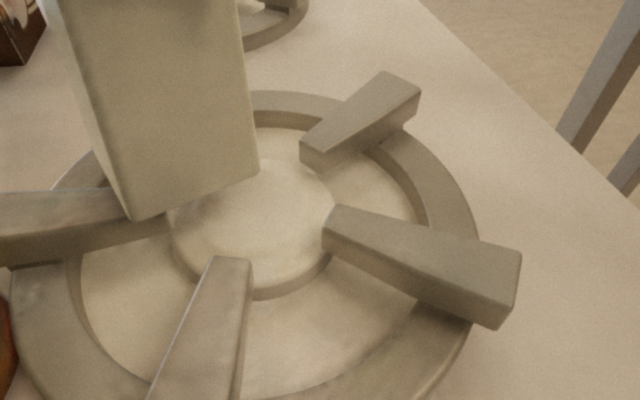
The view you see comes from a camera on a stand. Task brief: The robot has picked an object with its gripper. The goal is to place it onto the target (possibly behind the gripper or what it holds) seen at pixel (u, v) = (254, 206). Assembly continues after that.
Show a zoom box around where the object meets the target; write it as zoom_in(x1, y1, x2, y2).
zoom_in(40, 10, 430, 400)
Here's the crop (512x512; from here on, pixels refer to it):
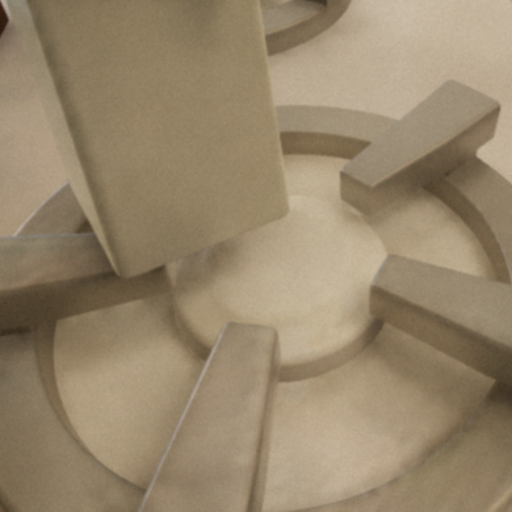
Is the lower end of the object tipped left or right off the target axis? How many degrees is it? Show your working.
Lower end at (179, 197)
30 mm back along its center line: (142, 52)
If it were straight, that would be at (137, 59)
The difference has a component of 5.8 px right
At about 6.54 px/mm, that's 5.8 / 6.54 = 0.9 mm
Its tail end leans asin(0.9 / 30) = 2° that way, so its lower end points left
Answer: left, 2°
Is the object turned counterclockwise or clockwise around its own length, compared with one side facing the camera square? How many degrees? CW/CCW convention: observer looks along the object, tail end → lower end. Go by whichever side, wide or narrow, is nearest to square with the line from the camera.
counterclockwise, 13°
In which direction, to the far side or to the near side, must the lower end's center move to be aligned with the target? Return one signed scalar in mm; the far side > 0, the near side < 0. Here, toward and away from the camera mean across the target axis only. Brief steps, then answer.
Lower end at (179, 197), target at (281, 258)
Gap along the axis ≈ 16.2 mm
Pushed straight on, it lands at (195, 251)
Its miss has a component of 24.1 px to the far side
Scale that way ≈ 3.39 px/mm
Offset = 24.1 / 3.39 = 7.1 mm
Answer: -7.1
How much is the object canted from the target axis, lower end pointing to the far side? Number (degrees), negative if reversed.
-4
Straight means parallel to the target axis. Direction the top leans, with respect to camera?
Away from the camera.
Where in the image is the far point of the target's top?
(266, 203)
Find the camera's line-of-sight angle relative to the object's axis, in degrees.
53°
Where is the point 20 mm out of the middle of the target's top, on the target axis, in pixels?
(272, 190)
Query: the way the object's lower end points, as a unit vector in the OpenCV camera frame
[-0.03, 0.72, 0.69]
